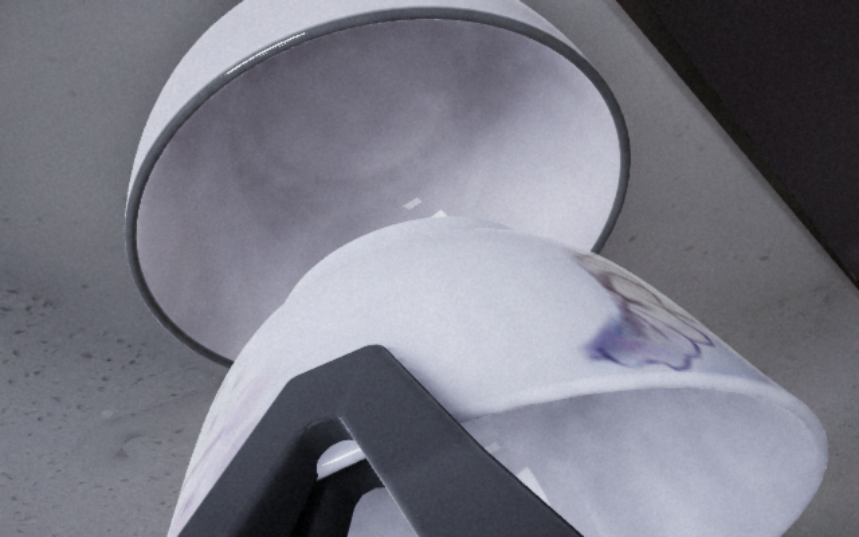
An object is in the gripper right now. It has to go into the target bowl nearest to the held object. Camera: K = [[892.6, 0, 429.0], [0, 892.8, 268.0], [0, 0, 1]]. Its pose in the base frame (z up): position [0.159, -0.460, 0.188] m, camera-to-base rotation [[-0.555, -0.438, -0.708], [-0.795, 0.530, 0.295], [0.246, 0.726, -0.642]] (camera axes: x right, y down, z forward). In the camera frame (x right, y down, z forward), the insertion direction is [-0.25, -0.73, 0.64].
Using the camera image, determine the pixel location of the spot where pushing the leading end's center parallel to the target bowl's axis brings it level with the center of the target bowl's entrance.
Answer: (395, 248)
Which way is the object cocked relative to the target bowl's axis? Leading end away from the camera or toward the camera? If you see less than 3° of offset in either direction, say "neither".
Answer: neither
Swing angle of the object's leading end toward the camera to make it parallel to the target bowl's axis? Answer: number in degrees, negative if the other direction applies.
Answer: -1
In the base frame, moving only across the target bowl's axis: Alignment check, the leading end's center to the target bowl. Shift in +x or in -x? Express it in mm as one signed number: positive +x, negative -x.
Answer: +4.0
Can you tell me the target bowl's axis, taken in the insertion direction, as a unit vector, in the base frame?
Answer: [0.00, 0.00, -1.00]
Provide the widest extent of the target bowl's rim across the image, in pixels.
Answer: 498 px
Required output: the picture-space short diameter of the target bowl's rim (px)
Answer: 344 px
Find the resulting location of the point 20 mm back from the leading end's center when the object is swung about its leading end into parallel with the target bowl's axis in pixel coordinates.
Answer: (439, 392)
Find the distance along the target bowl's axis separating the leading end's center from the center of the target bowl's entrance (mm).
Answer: 19.0 mm
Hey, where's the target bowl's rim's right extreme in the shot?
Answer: (624, 163)
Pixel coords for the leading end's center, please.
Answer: (415, 313)
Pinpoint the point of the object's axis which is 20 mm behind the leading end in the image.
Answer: (440, 392)
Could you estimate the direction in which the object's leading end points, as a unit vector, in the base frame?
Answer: [0.01, -0.01, -1.00]
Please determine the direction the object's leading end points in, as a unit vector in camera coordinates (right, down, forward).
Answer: [-0.25, -0.73, 0.63]
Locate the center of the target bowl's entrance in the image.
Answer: (392, 235)
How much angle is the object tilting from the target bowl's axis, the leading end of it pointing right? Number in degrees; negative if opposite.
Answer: 0
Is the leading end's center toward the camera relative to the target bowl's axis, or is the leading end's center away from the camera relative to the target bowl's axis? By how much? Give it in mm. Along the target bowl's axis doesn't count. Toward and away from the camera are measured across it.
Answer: Away, 4.5 mm
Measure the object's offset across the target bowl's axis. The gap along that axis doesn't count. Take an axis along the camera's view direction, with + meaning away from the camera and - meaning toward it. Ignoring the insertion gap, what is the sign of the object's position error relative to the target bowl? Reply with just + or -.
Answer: +
